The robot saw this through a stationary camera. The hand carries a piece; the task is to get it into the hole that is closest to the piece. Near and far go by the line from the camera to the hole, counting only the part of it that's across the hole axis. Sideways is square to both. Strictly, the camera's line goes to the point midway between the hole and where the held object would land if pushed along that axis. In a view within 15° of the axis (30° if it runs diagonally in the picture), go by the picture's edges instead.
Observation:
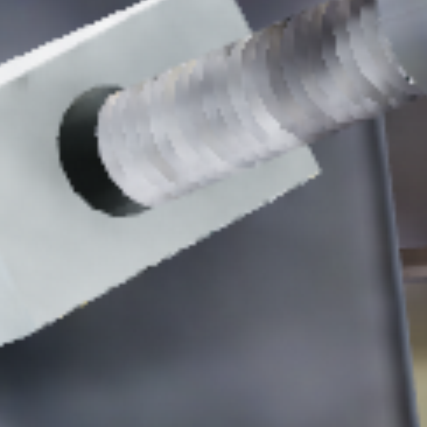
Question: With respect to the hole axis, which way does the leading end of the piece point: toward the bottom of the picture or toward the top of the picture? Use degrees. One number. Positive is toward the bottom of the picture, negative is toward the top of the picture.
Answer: 0
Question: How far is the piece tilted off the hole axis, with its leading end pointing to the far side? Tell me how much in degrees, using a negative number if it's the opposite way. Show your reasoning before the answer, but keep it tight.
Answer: Leading end at (134, 150)
30 mm back along its center line: (397, 39)
If it were straight, that would be at (332, 68)
The difference has a component of 78.3 px to the far side
At about 10.8 px/mm, that's 78.3 / 10.8 = 7.2 mm
Its tail end leans asin(7.2 / 30) = 14° that way, so its leading end points to the near side
Answer: -14
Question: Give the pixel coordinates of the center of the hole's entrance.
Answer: (116, 151)
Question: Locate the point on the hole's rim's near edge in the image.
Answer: (63, 173)
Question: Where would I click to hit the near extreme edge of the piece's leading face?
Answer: (94, 167)
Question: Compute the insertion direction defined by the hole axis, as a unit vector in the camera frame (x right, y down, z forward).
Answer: [-0.46, 0.19, 0.87]
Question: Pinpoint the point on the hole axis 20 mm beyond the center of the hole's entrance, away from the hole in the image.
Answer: (245, 96)
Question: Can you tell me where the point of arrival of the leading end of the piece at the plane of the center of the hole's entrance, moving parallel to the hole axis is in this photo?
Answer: (118, 157)
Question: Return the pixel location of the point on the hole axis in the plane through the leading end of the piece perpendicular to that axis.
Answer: (131, 144)
